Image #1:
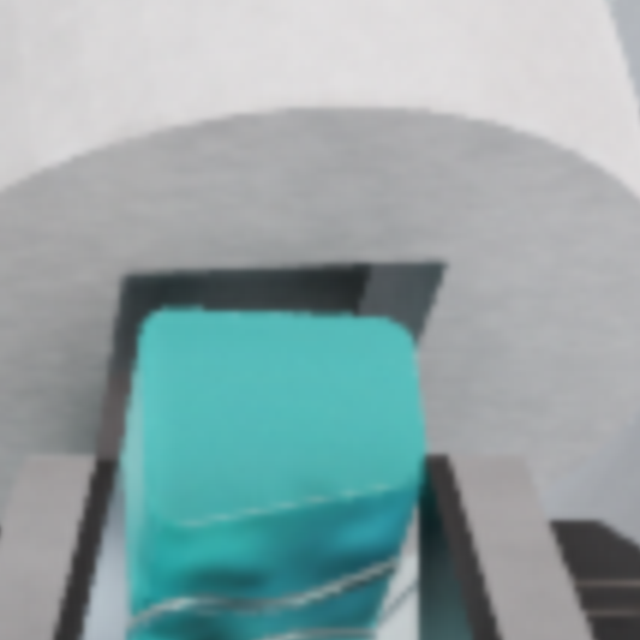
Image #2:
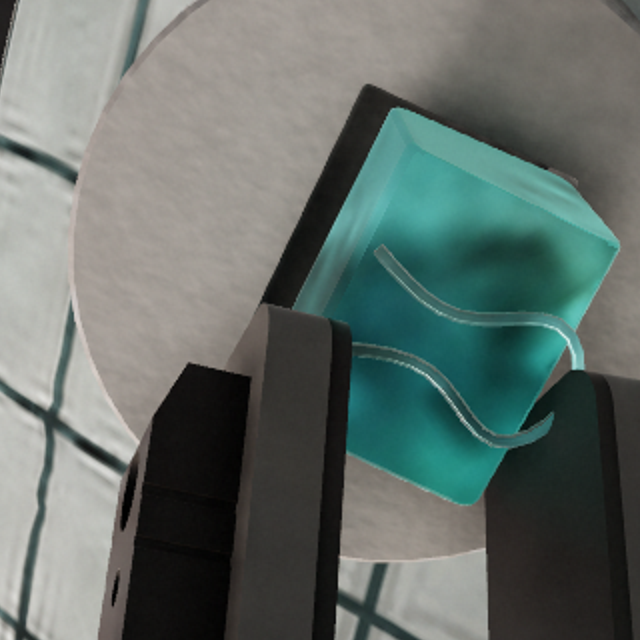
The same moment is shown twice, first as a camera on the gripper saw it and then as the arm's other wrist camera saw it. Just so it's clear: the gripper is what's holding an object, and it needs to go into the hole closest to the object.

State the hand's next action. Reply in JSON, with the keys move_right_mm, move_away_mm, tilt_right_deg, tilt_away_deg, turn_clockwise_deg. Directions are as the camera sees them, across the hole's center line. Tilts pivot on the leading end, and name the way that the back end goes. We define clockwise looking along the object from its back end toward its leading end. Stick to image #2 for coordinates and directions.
{"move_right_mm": -1.4, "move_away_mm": 1.1, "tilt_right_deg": -3, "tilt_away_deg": -6, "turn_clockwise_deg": 0}
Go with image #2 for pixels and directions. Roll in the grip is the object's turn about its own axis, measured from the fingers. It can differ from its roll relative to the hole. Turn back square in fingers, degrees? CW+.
-8°
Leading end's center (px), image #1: x=251, y=423
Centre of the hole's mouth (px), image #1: x=256, y=390
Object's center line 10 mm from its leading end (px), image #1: x=258, y=531
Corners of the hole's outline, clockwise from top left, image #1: x=122, y=273, x=448, y=260, x=368, y=488, x=87, y=505
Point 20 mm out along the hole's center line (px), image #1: x=298, y=619
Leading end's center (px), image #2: x=417, y=265
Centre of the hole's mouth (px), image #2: x=404, y=273
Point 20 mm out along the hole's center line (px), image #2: x=422, y=345
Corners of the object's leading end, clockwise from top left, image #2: x=390, y=101, x=567, y=178, x=441, y=412, x=268, y=349
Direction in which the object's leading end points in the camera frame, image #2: [-0.17, -0.21, 0.96]
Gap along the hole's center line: 1.8 mm
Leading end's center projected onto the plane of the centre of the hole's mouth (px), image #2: x=416, y=260
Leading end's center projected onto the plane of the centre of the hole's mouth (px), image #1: x=248, y=403
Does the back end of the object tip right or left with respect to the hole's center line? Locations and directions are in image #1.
Left
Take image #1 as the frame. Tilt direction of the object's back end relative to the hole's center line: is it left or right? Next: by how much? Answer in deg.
Left, 5°
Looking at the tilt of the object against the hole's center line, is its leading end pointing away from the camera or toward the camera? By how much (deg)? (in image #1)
Away, 4°
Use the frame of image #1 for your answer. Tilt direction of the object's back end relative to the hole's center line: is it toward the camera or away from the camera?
Toward
